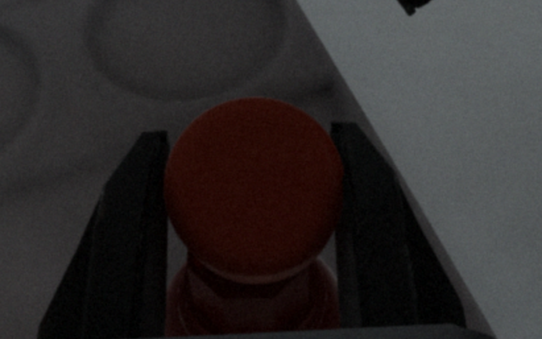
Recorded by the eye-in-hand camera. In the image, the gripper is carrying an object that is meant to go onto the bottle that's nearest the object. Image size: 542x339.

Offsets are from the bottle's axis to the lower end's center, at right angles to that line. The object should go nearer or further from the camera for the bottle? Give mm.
Nearer, 3.0 mm.
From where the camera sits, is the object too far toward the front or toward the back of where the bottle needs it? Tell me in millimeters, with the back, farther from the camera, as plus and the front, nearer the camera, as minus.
+3.0 mm
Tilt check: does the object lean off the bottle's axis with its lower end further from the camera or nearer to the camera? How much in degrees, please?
further, 24°
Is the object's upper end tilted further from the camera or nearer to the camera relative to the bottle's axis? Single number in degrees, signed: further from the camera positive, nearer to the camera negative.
-24
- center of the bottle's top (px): [248, 242]
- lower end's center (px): [256, 201]
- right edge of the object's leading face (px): [337, 195]
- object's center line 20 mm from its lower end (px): [253, 181]
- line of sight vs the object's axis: 9°
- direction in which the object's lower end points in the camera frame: [0.02, 0.26, 0.96]
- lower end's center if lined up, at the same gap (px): [246, 215]
